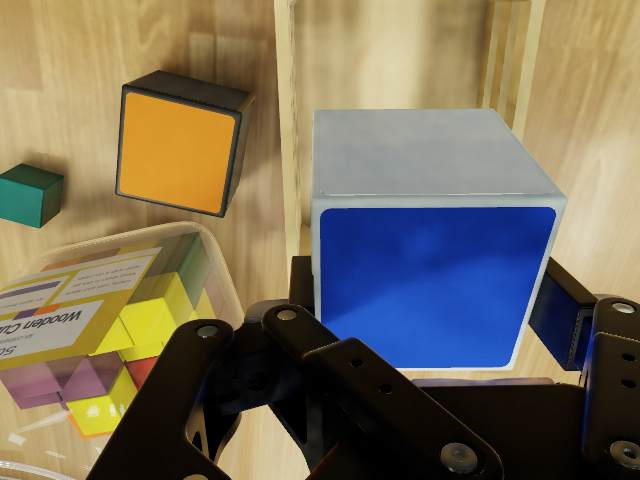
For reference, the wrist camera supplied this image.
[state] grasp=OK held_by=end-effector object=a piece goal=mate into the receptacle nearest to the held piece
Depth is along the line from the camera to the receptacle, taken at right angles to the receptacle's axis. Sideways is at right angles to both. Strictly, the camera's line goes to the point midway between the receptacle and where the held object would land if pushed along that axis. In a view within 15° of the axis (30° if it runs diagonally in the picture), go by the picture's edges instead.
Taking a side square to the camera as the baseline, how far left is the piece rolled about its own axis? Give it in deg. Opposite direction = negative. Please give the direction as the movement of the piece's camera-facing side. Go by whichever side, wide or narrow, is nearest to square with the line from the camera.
-18
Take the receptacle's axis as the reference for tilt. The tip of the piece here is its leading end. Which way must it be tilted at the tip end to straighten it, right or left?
left
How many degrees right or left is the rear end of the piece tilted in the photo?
4° left.
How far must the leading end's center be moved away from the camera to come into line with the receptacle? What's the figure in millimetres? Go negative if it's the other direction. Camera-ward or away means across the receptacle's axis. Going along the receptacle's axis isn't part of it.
-8
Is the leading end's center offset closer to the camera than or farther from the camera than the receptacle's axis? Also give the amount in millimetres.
8 mm farther
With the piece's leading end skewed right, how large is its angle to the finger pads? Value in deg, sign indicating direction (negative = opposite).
0
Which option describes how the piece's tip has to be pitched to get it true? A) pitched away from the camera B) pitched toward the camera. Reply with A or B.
A
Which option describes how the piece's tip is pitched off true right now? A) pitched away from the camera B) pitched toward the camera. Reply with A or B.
B
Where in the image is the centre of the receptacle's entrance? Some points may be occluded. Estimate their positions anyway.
[401, 149]
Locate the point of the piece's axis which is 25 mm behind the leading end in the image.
[404, 218]
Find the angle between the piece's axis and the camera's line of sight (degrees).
30
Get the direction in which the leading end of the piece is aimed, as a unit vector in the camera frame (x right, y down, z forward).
[0.00, -0.57, 0.82]
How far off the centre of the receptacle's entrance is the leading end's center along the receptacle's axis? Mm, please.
19 mm
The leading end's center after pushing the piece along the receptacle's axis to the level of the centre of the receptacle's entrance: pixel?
[390, 173]
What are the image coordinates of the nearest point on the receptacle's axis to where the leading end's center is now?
[408, 161]
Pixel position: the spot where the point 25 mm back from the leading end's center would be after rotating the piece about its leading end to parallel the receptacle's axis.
[405, 209]
